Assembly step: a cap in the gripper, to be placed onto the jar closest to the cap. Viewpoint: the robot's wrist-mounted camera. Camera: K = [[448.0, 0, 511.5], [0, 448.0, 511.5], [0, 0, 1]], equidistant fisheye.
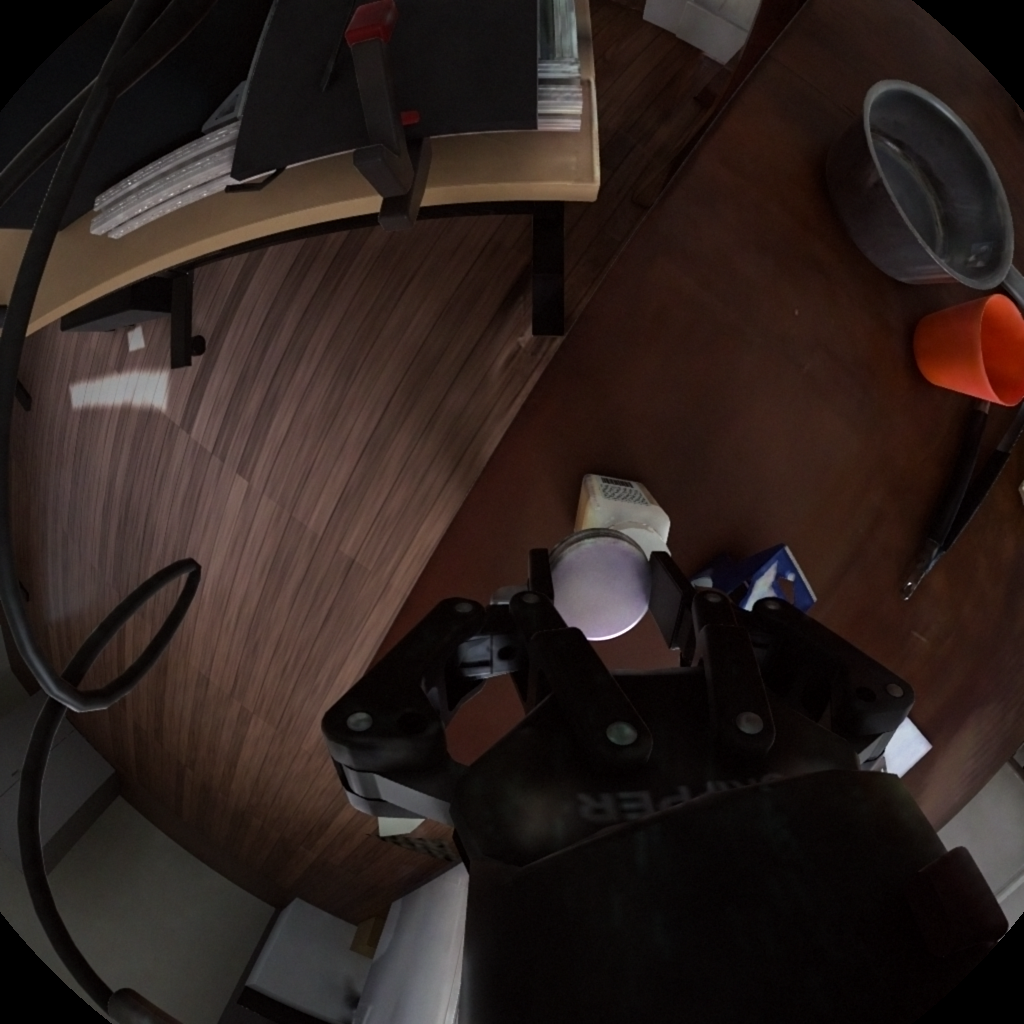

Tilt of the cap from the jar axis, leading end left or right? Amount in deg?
5.5 degrees left
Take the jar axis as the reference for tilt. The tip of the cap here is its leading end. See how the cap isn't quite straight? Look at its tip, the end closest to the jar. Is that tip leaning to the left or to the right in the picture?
Left
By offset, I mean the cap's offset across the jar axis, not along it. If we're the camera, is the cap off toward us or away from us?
toward us
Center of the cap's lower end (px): (595, 581)
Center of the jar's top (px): (630, 568)
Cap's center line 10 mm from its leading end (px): (599, 591)
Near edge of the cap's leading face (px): (580, 529)
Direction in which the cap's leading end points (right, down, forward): [0.02, -0.23, 0.97]
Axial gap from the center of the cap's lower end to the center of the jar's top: 26.0 mm
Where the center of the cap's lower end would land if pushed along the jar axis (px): (591, 557)
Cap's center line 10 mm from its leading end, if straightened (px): (597, 592)
